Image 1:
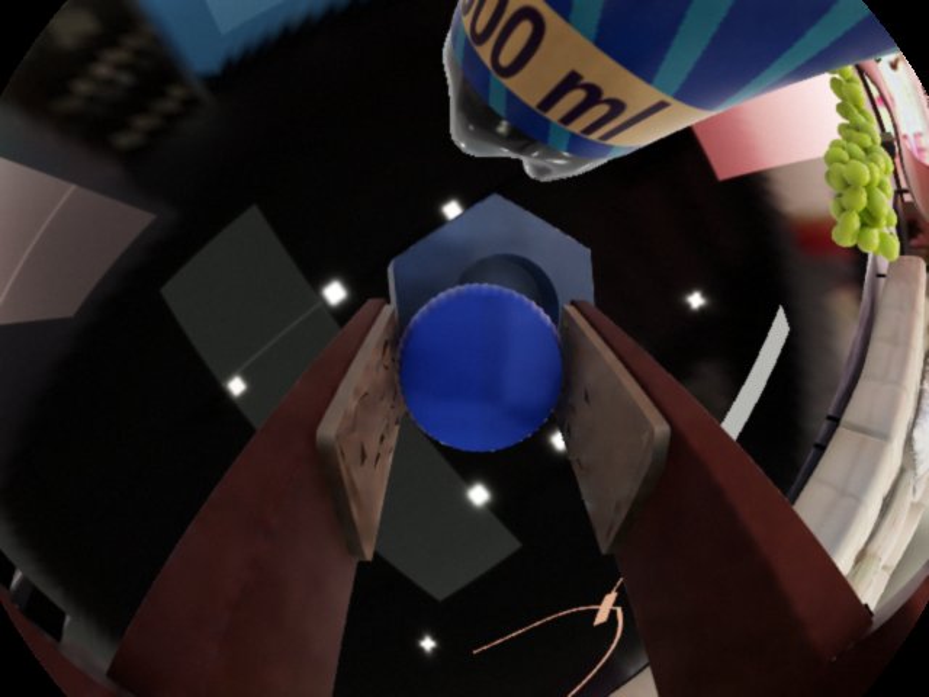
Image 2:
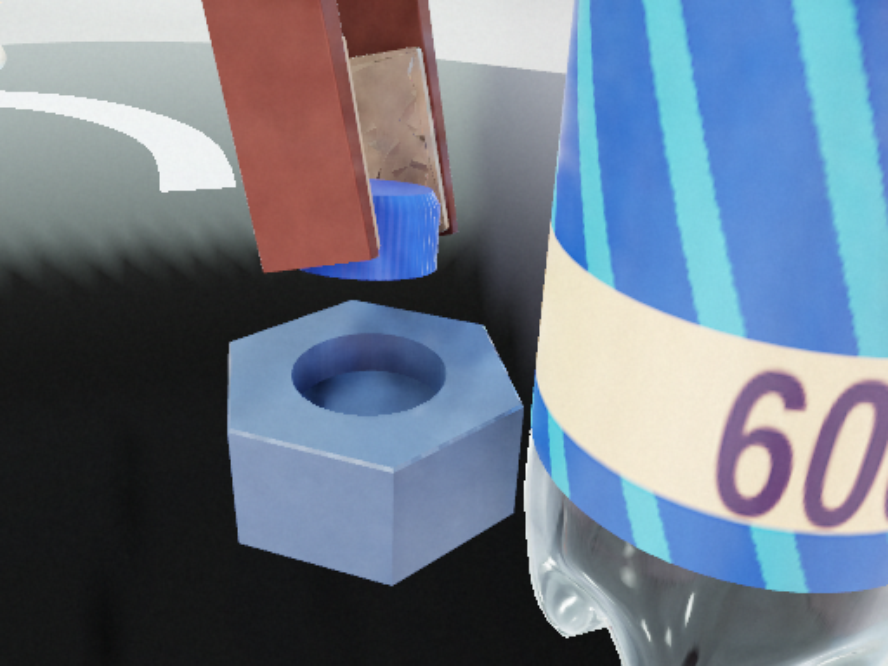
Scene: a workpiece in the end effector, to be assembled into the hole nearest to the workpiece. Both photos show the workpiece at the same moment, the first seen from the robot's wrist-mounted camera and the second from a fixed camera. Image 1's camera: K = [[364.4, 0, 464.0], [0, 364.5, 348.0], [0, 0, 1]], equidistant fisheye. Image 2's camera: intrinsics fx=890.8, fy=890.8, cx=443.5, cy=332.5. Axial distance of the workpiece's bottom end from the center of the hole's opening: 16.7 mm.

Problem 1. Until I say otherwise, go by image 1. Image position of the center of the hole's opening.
(506, 313)
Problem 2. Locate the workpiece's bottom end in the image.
(477, 356)
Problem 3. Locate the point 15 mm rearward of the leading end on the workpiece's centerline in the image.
(482, 376)
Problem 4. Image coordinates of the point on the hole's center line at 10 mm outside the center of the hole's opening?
(522, 314)
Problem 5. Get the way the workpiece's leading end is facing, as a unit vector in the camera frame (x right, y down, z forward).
[-0.02, -0.20, 0.98]
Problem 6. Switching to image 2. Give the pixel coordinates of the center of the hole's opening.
(369, 371)
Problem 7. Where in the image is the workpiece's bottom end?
(363, 263)
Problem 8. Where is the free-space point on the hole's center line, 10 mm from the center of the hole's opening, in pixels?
(369, 328)
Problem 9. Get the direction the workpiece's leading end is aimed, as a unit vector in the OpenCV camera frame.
[-0.07, 0.96, 0.27]
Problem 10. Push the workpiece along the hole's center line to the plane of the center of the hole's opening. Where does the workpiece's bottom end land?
(363, 333)
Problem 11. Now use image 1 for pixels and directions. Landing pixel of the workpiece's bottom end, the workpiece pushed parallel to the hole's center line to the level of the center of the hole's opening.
(458, 346)
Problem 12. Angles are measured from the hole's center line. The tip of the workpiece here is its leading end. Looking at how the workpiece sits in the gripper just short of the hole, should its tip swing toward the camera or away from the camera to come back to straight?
Its tip should swing 12° toward the camera.
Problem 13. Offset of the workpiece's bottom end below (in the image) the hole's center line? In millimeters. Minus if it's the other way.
11
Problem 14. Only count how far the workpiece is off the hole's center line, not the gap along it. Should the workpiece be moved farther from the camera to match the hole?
Yes
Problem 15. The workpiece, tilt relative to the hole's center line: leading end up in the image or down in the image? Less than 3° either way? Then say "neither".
Up
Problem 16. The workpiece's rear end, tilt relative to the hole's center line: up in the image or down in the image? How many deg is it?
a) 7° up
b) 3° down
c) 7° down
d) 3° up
c
